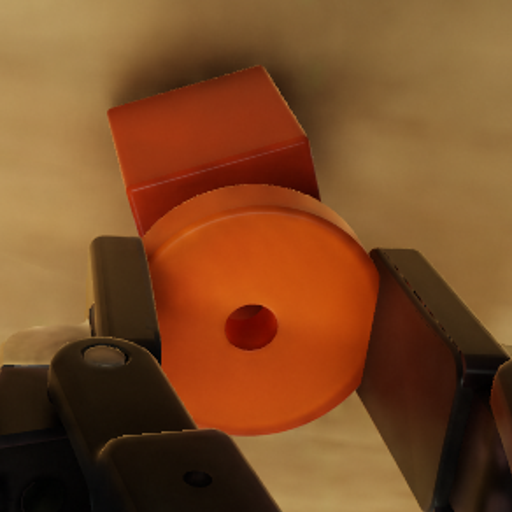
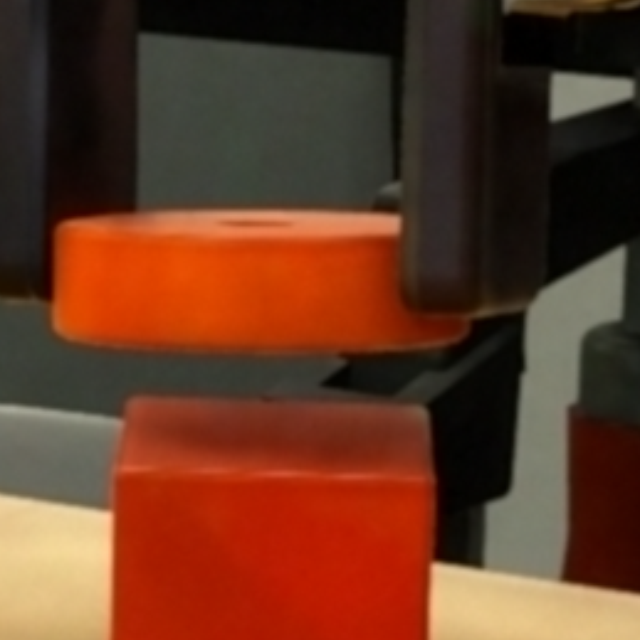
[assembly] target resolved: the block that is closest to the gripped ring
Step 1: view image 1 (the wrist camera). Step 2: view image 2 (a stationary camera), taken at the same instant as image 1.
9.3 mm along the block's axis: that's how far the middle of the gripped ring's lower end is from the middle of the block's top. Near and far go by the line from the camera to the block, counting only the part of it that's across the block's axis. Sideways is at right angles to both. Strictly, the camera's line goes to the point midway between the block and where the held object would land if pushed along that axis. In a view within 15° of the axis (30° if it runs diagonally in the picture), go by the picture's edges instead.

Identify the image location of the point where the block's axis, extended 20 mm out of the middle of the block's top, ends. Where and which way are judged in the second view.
(283, 215)
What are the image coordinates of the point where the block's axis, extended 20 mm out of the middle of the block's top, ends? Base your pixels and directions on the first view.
(267, 324)
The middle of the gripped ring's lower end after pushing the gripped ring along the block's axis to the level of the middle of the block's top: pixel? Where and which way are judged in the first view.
(231, 267)
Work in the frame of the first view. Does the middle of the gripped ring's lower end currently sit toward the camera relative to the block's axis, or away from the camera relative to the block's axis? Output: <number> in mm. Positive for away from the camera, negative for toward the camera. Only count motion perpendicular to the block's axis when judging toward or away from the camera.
+1.7
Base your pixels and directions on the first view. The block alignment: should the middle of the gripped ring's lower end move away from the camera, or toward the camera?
toward
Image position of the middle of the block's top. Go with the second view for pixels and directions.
(276, 433)
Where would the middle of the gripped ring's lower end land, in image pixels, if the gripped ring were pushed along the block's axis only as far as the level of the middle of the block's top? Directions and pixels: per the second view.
(258, 437)
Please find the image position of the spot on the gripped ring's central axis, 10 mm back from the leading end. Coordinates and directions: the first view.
(254, 328)
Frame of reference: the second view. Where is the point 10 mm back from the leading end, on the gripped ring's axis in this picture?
(262, 223)
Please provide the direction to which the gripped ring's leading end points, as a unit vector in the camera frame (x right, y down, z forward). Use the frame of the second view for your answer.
[-0.01, 1.00, 0.08]
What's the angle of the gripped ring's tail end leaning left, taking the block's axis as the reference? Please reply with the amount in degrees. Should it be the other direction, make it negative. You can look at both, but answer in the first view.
+1
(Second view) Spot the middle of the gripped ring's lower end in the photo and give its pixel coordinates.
(261, 335)
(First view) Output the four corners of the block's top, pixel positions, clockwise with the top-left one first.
(124, 190), (310, 136), (346, 314), (174, 360)
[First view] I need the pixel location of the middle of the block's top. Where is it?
(238, 254)
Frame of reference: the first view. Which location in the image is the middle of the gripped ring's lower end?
(243, 298)
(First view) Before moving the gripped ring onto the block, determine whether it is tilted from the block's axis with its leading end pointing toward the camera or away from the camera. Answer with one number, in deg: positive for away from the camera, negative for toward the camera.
+7
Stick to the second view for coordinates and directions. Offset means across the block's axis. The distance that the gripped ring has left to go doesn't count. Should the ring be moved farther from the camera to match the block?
Yes
